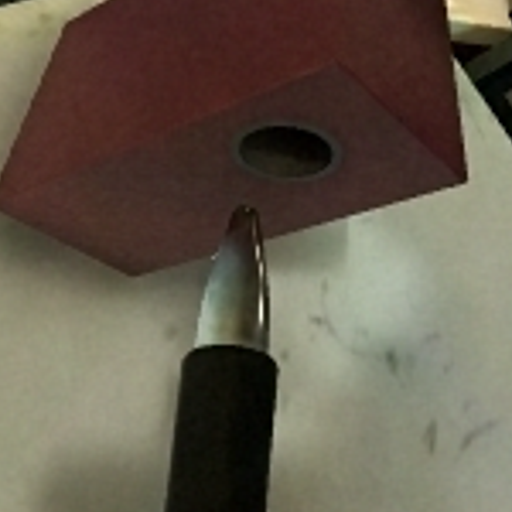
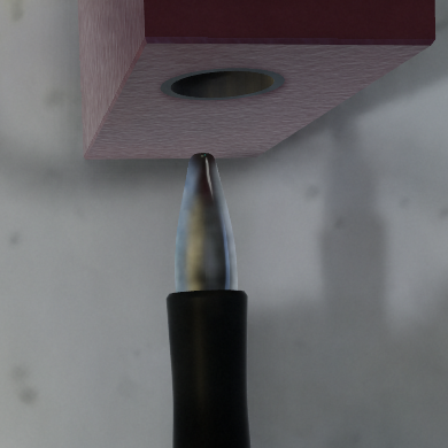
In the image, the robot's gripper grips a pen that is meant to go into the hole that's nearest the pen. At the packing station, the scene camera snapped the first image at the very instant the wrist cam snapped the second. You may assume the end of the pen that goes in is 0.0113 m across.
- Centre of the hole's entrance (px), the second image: [221, 85]
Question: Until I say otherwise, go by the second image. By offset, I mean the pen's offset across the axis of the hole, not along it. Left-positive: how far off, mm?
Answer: 3 mm
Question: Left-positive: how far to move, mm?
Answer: -3 mm
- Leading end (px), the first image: [245, 209]
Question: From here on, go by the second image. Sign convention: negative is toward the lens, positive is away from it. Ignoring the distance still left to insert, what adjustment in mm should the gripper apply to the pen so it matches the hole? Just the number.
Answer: -4
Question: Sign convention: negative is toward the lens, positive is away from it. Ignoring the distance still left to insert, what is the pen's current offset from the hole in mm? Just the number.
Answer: 4
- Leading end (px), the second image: [201, 154]
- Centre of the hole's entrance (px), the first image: [285, 153]
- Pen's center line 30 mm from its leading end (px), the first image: [220, 476]
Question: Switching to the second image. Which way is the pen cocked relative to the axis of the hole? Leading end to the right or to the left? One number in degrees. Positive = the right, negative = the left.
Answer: -1
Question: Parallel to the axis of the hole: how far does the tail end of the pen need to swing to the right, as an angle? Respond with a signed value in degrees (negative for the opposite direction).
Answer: -1
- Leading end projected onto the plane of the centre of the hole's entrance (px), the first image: [252, 155]
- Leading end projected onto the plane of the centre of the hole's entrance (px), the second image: [200, 93]
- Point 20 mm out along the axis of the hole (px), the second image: [226, 236]
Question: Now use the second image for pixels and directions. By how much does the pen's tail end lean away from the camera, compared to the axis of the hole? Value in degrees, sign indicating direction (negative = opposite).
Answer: -3
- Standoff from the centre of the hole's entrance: 8 mm
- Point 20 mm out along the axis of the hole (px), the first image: [272, 296]
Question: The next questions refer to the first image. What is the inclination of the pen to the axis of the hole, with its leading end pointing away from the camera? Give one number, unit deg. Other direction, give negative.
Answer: 2
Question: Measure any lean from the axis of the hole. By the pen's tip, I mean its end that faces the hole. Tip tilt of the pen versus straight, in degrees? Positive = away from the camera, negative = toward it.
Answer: +2°
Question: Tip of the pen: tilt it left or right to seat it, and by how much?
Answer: Right by 2°
